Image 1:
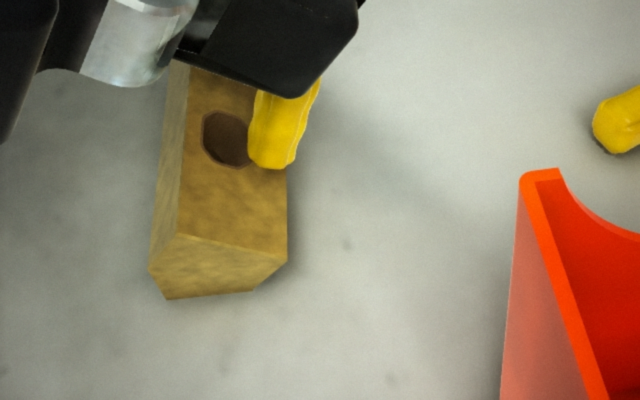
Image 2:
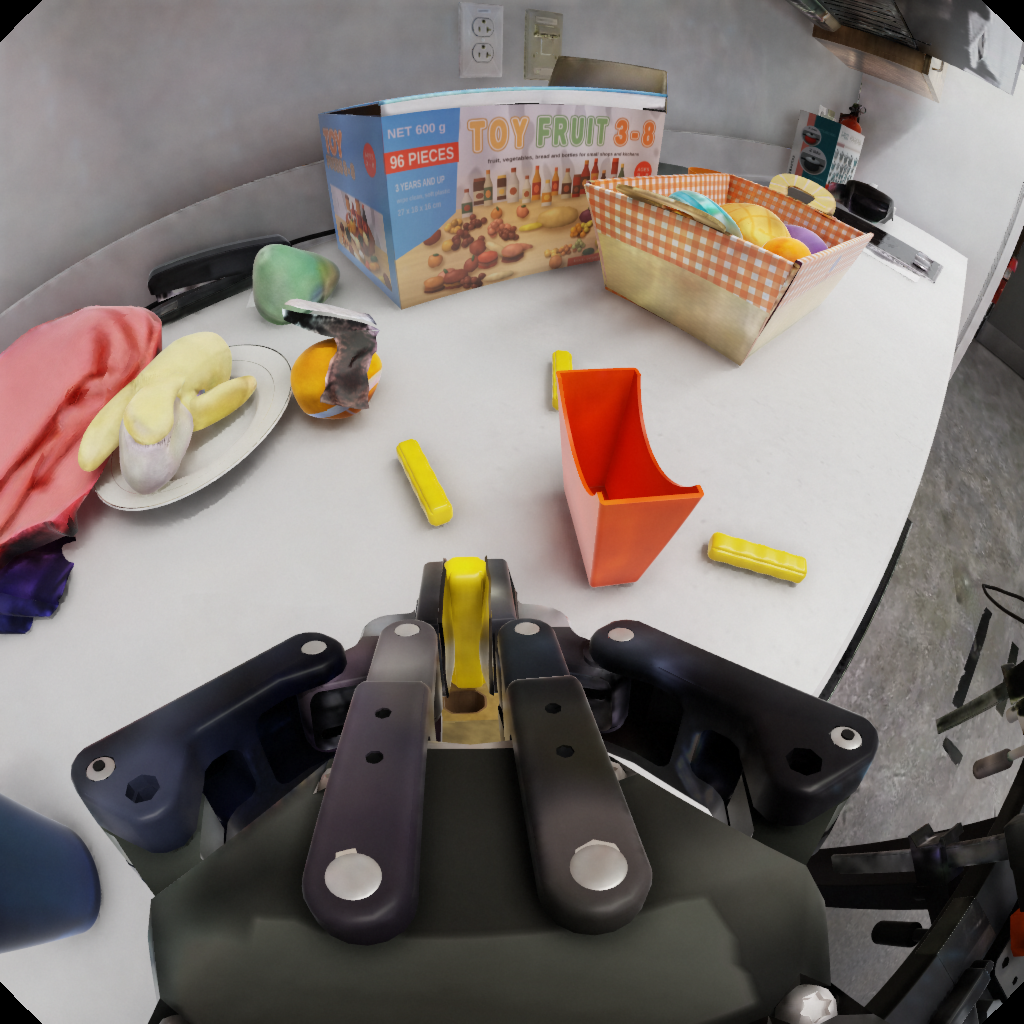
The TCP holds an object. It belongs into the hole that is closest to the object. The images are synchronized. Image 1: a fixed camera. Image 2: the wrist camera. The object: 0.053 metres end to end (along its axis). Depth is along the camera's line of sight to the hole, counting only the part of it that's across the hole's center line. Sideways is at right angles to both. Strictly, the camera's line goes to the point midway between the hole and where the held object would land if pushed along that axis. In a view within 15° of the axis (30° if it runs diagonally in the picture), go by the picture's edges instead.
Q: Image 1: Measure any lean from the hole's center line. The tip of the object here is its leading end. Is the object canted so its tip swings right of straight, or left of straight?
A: Right
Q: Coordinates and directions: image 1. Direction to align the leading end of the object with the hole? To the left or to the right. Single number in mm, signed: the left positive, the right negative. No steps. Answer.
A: +8.8
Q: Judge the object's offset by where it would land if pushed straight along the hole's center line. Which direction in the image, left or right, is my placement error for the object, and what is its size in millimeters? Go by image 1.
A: Right, 8.8 mm
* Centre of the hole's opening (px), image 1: (227, 139)
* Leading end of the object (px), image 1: (269, 150)
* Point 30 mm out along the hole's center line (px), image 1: (292, 56)
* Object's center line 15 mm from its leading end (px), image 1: (281, 107)
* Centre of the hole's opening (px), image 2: (464, 701)
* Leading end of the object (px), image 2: (469, 678)
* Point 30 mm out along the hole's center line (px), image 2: (462, 626)
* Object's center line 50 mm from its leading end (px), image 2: (465, 573)
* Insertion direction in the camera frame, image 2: [-0.03, 0.96, 0.28]
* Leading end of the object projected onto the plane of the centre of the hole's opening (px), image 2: (469, 685)
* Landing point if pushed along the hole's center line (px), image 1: (263, 157)
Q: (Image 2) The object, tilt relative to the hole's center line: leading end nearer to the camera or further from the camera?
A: Further
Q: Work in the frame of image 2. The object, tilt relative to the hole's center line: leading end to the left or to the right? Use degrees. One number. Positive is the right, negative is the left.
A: +1
